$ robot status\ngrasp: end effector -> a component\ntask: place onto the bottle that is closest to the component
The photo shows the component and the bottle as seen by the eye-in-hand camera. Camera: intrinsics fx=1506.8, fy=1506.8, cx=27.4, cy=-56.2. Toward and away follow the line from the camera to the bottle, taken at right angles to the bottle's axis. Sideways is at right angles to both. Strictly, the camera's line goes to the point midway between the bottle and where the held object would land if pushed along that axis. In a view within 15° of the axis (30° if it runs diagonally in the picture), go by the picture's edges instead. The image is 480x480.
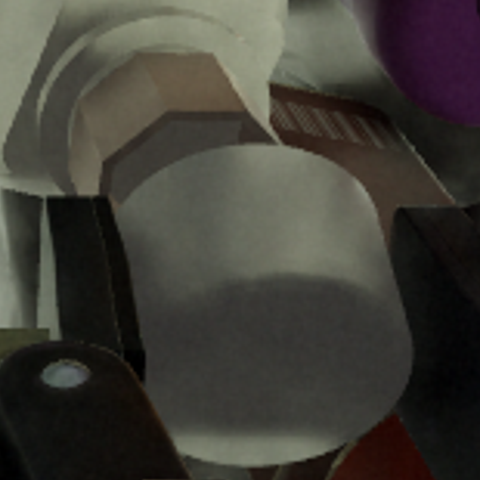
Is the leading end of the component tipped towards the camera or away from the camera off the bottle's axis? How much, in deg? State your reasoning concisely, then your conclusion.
Leading end at [242, 247]
10 mm back along its center line: [255, 316]
If it were straight, that would be at [271, 303]
The difference has a component of 6.6 px away from the camera
At about 7.39 px/mm, that's 6.6 / 7.39 = 0.9 mm
Its back end leans asin(0.9 / 10) = 5° that way, so its leading end points towards the camera
Final answer: towards, 5°
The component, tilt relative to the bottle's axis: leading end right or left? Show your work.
Leading end at [242, 247]
10 mm back along its center line: [255, 316]
If it were straight, that would be at [271, 303]
The difference has a component of 19.6 px left
At about 9.57 px/mm, that's 19.6 / 9.57 = 2.0 mm
Its back end leans asin(2.0 / 10) = 12° that way, so its leading end points right
Final answer: right
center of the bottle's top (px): [193, 198]
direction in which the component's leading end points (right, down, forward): [-0.02, -0.56, 0.83]
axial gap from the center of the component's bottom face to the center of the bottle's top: 10.9 mm
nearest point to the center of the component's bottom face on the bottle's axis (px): [220, 253]
